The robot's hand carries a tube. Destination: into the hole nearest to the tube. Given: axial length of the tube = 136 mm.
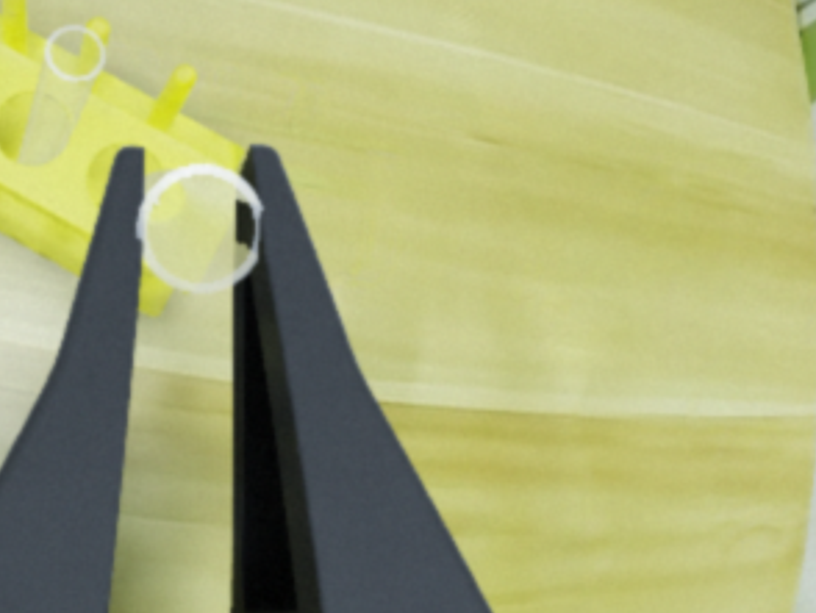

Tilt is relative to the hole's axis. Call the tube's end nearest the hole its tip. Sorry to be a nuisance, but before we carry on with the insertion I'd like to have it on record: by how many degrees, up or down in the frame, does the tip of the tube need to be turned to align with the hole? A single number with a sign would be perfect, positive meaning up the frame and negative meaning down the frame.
-13°
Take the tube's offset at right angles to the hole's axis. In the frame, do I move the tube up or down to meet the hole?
up
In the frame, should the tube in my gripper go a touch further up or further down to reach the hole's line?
up
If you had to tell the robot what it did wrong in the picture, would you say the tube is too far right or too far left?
I'd say it's too far right.
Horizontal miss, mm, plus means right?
8.1 mm
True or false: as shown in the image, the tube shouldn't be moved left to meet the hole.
False
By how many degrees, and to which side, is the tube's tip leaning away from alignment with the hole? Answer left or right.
7 degrees, right
